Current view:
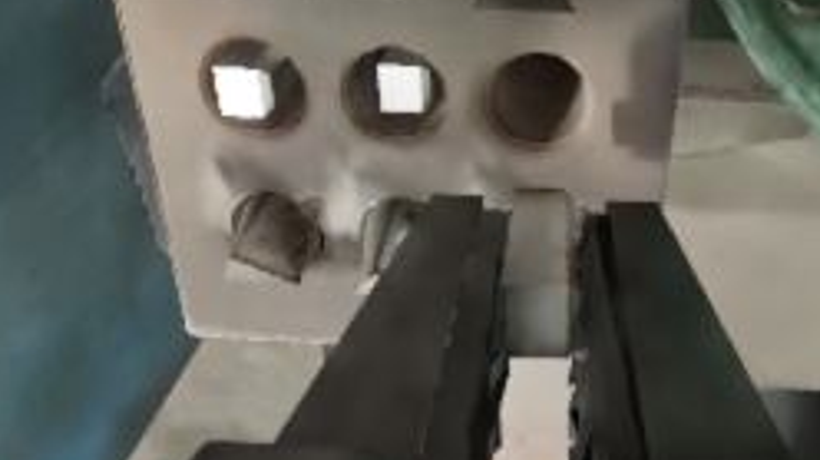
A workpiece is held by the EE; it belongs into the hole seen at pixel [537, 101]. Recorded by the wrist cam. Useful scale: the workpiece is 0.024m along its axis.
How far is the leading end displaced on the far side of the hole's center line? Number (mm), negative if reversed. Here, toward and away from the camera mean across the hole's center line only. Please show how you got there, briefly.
Leading end at (544, 215), hole at (537, 101)
Gap along the axis ≈ 15.8 mm
Pushed straight in, it lands at (549, 145)
Its miss has a component of 43.0 px farther from the camera
Scale that way ≈ 7.56 px/mm
Offset = 43.0 / 7.56 = 5.7 mm
Final answer: +5.7
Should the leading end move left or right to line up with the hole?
left
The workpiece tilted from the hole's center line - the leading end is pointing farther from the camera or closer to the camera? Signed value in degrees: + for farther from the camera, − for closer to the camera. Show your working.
If it were straight, the workpiece would be seen about 32° from end-on
It's seen about 20° from end-on
Its rear end leans 32 - 20 = 12° closer to the camera, so its leading end points farther from the camera
Final answer: +12
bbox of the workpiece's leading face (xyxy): [515, 187, 573, 243]
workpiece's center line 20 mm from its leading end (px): (540, 301)
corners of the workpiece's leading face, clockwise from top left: (515, 187), (573, 188), (573, 243), (515, 242)
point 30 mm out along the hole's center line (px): (520, 247)
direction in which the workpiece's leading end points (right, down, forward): [0.02, -0.26, 0.97]
